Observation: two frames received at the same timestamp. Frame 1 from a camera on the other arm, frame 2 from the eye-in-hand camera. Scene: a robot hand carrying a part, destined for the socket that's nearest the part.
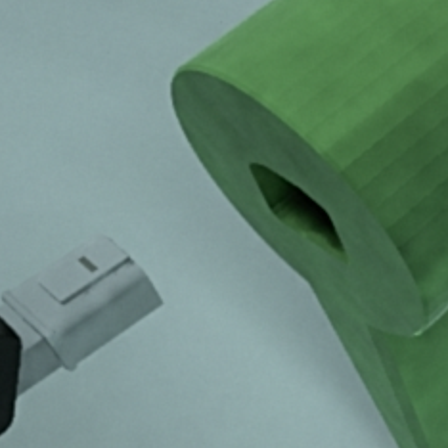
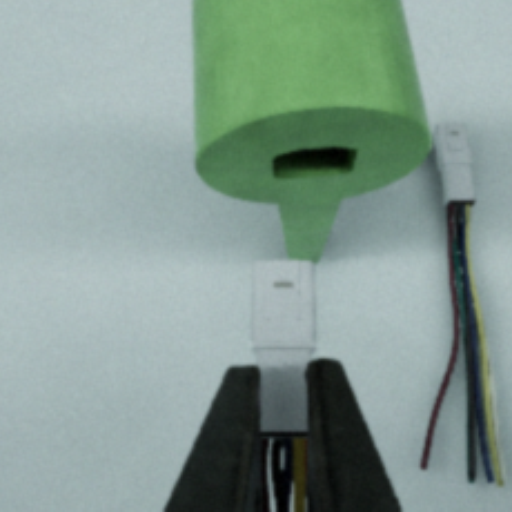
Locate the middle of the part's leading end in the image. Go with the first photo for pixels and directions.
(132, 265)
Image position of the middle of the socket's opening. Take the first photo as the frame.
(297, 210)
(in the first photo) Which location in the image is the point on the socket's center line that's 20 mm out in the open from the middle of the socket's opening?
(180, 306)
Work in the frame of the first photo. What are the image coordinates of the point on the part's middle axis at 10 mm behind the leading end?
(62, 310)
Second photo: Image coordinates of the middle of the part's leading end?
(283, 264)
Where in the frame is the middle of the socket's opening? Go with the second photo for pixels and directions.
(314, 163)
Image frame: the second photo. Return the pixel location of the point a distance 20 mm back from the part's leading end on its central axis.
(278, 388)
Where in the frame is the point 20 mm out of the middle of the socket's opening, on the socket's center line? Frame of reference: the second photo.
(326, 264)
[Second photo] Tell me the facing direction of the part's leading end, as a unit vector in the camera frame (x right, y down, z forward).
[0.04, -0.88, 0.48]
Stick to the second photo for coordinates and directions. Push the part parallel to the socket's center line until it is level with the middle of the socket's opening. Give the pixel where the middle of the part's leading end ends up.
(274, 160)
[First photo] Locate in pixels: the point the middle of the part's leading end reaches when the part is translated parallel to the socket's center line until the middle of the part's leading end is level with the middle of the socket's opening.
(251, 170)
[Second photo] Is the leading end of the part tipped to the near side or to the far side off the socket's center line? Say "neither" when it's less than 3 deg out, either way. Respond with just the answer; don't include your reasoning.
neither
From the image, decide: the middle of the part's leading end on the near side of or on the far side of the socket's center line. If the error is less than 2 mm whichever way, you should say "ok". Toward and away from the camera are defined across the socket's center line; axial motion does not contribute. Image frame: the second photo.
near side
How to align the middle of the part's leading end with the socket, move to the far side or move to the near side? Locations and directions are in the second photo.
far side
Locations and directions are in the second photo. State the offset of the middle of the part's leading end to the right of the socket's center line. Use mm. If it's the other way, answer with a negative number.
-7.5
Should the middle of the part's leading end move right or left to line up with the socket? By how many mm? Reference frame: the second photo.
7.5 mm right
